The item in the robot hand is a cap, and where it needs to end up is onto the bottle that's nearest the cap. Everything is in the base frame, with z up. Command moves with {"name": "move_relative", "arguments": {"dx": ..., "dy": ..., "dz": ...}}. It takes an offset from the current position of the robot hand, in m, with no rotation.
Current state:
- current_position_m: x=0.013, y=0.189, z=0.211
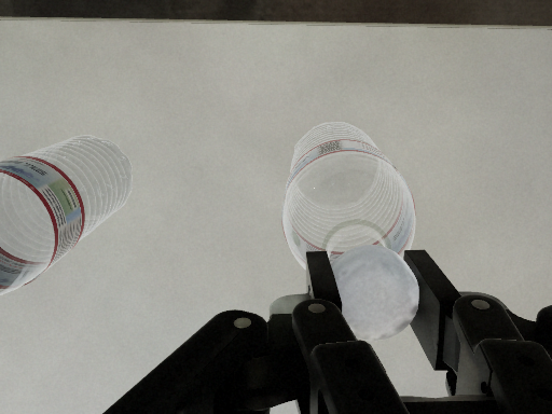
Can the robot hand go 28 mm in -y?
{"name": "move_relative", "arguments": {"dx": 0.000, "dy": -0.028, "dz": 0.000}}
